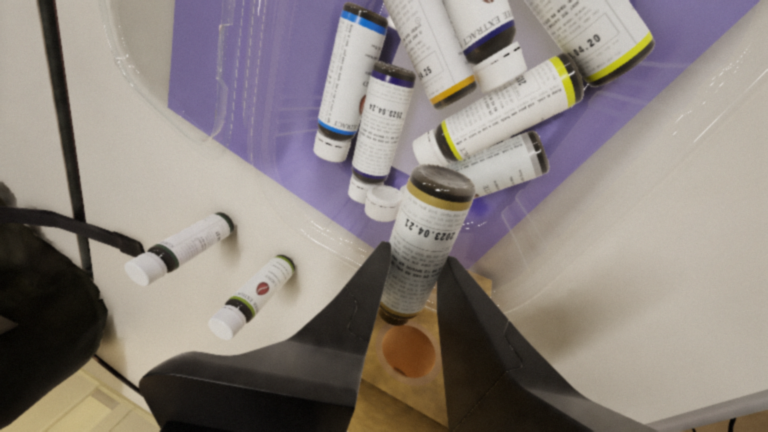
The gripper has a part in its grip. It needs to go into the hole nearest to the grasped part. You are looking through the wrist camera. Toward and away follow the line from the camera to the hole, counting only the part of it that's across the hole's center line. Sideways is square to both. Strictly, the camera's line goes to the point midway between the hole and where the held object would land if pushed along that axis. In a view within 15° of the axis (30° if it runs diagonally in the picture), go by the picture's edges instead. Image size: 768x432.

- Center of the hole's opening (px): x=409, y=349
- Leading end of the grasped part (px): x=394, y=311
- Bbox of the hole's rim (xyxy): [382, 324, 435, 377]
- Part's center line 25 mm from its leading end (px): x=409, y=272
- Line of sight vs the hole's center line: 36°
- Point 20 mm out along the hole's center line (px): x=421, y=323
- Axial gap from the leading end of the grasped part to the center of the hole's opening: 16.7 mm
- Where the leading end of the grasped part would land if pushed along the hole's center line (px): x=386, y=332

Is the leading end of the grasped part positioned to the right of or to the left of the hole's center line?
Left

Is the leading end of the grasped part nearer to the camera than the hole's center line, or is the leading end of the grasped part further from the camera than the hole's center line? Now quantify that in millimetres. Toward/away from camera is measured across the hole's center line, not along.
Further, 2.4 mm

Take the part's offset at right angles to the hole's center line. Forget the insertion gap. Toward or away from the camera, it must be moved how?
Toward the camera
